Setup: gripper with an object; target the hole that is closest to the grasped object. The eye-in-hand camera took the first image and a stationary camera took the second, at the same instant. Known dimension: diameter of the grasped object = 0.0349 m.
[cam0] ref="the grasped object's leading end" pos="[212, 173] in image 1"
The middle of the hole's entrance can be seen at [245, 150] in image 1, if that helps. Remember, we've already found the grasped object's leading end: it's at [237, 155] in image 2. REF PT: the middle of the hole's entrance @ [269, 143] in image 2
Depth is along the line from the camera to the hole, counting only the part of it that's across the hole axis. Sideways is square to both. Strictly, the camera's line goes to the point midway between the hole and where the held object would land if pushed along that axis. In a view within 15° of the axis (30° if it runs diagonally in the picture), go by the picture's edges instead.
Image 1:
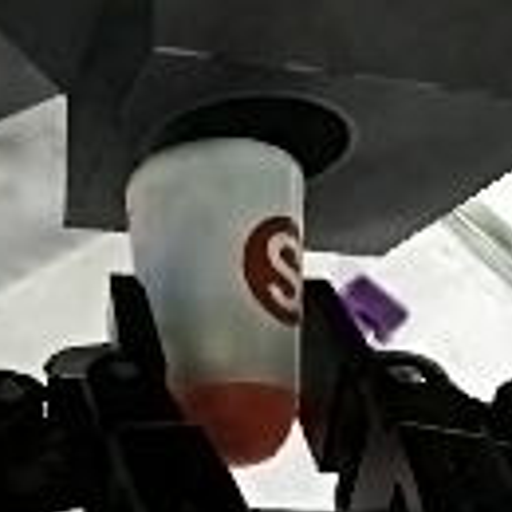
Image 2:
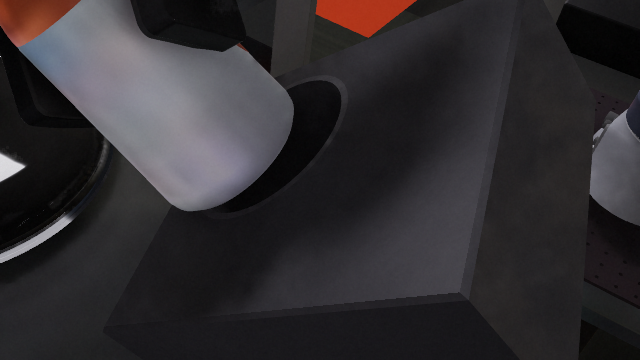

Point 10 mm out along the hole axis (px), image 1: [246, 197]
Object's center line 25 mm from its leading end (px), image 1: [216, 291]
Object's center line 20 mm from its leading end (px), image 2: [174, 91]
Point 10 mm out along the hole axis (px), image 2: [240, 112]
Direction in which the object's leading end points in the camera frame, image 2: [0.57, 0.63, 0.53]
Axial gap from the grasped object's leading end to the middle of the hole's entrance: 3 mm
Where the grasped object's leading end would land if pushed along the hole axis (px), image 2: [245, 164]
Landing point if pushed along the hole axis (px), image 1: [212, 159]
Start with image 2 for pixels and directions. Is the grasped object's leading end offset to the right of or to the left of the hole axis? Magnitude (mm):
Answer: 7 mm left
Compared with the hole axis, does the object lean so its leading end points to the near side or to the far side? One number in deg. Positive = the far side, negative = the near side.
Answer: 1
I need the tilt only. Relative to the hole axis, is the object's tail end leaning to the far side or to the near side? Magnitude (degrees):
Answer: 1 deg to the near side
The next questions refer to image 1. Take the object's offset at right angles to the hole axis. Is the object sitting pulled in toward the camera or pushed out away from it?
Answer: Pushed out away from the camera, 3 mm.
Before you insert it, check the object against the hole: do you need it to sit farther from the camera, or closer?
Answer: Closer
